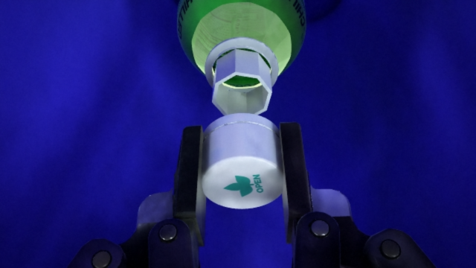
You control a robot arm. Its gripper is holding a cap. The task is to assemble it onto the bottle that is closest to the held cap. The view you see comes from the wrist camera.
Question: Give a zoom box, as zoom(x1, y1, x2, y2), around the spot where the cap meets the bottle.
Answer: zoom(160, 40, 370, 250)
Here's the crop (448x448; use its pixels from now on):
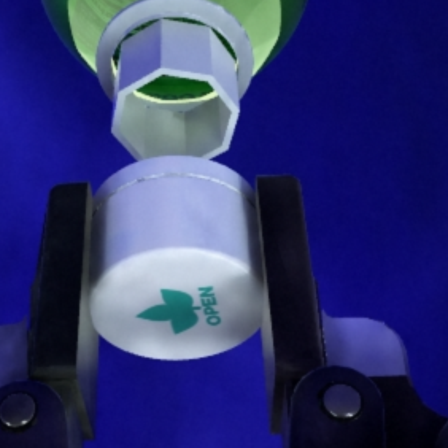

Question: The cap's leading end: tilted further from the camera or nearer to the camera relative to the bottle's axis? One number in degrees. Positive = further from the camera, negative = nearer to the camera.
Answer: -5

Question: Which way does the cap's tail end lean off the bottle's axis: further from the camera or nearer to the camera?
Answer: further

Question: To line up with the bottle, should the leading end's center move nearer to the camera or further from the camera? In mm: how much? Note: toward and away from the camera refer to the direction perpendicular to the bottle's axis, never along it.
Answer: 4.4 mm nearer

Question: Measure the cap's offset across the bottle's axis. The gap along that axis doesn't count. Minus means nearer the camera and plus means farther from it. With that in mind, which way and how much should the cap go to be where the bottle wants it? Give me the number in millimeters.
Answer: -4.4 mm
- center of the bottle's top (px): (174, 121)
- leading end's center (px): (175, 215)
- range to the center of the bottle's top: 17.3 cm
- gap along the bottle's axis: 21.2 mm
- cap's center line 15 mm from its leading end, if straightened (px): (175, 278)
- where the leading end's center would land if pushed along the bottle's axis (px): (174, 139)
